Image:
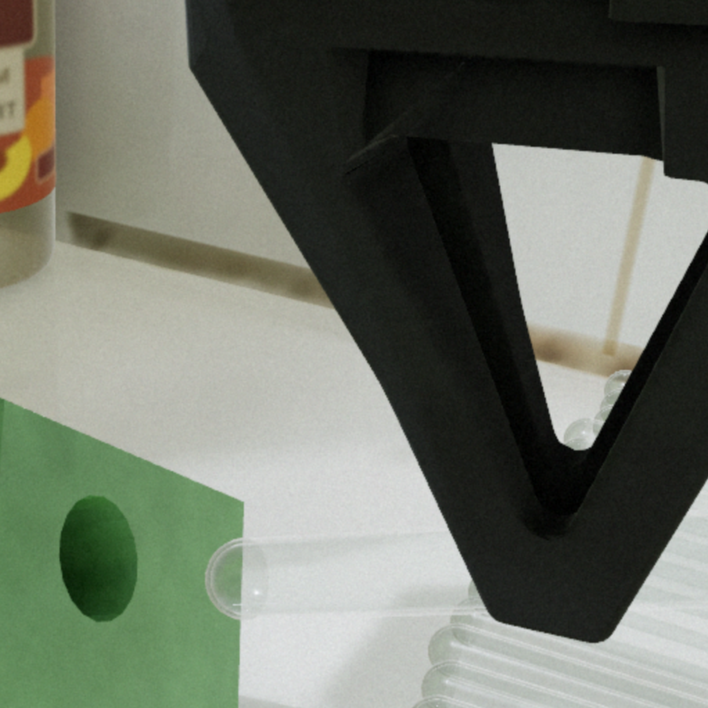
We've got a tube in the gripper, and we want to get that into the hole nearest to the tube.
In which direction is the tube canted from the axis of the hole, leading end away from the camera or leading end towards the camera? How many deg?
2° away

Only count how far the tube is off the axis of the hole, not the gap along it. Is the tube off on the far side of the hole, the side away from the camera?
Yes
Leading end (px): (212, 580)
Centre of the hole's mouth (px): (100, 558)
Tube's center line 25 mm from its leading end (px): (371, 573)
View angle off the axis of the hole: 53°
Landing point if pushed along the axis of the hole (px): (150, 586)
